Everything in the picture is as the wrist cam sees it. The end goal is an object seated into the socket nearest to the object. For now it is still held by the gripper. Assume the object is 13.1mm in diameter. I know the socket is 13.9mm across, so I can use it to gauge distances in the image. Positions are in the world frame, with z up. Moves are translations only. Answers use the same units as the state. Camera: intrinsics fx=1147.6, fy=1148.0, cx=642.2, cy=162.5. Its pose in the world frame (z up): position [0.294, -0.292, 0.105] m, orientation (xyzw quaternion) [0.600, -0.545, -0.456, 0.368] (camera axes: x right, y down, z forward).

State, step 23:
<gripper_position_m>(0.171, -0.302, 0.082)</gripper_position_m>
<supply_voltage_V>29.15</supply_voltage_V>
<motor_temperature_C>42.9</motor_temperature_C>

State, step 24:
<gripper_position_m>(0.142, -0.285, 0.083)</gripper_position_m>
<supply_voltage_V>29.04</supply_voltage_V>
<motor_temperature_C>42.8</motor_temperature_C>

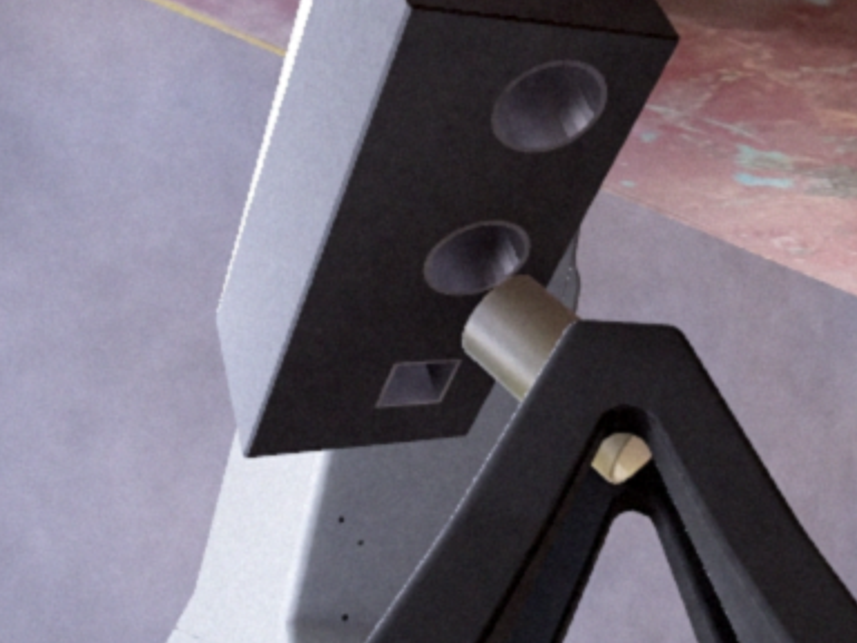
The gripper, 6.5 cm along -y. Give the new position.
(0.142, -0.350, 0.083)
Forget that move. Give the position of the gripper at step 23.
(0.171, -0.302, 0.082)
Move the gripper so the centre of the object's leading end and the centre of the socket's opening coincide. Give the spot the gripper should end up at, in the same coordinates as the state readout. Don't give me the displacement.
(0.136, -0.280, 0.075)
